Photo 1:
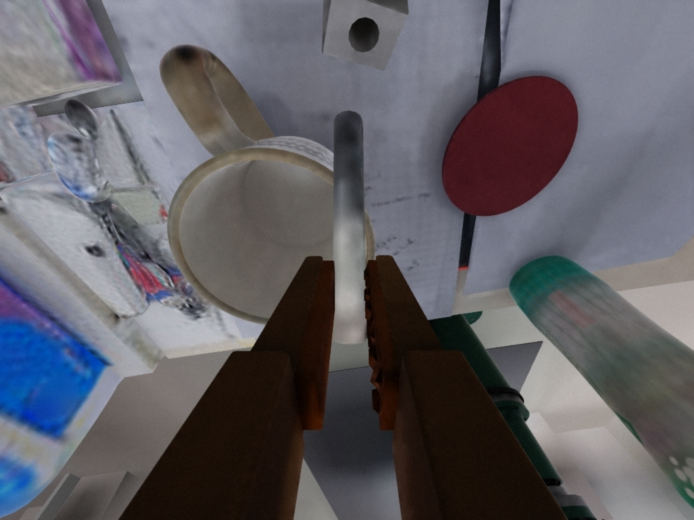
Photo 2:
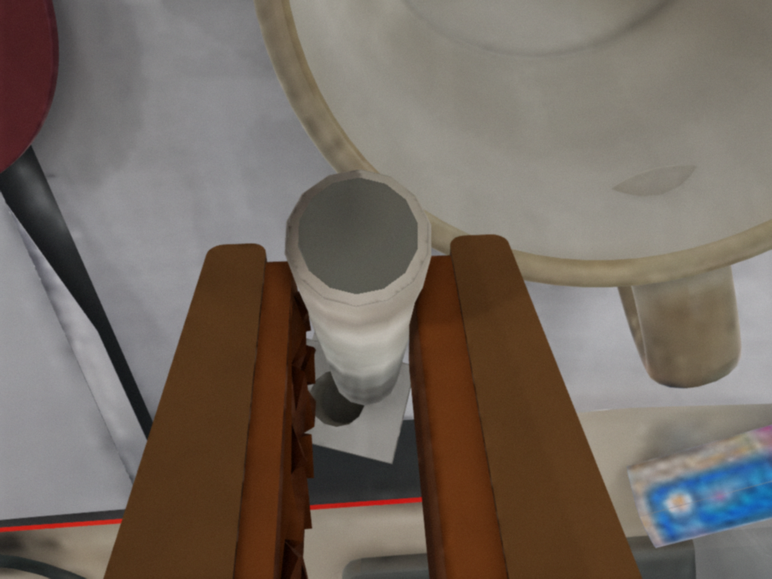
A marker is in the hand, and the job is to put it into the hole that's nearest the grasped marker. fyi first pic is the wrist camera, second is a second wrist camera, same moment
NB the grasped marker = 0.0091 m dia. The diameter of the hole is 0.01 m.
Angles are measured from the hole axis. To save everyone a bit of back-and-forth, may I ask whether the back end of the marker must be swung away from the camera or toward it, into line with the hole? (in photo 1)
Toward
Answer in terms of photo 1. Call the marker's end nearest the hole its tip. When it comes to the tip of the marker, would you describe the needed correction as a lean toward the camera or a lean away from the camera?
Away
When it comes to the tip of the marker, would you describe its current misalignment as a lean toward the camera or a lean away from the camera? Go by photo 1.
Toward
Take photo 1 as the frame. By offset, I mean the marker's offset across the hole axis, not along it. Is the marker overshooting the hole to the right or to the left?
left
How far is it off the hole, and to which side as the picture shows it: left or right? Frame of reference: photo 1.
5.3 mm to the left
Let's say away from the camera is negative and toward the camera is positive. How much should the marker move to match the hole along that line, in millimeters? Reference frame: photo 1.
+2.5 mm
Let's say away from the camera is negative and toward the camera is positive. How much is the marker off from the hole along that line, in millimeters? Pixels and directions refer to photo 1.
-2.5 mm
